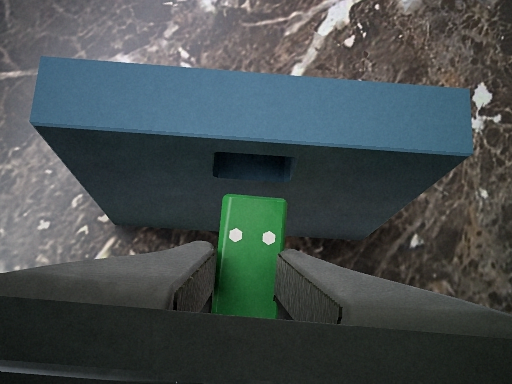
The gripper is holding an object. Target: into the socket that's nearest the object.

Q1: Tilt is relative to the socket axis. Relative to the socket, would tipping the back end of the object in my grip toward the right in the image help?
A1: Yes
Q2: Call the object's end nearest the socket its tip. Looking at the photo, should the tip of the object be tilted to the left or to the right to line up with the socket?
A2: To the left.
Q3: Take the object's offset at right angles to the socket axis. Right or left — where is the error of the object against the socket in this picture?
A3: Right
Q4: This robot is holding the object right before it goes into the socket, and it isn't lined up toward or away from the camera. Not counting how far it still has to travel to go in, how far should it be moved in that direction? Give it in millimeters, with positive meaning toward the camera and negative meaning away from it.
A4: -3 mm
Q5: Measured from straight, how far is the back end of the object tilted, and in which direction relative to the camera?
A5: 2°, away from the camera
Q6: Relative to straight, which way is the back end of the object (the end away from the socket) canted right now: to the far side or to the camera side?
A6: Far side
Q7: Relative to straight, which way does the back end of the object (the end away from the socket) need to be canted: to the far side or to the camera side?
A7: Camera side
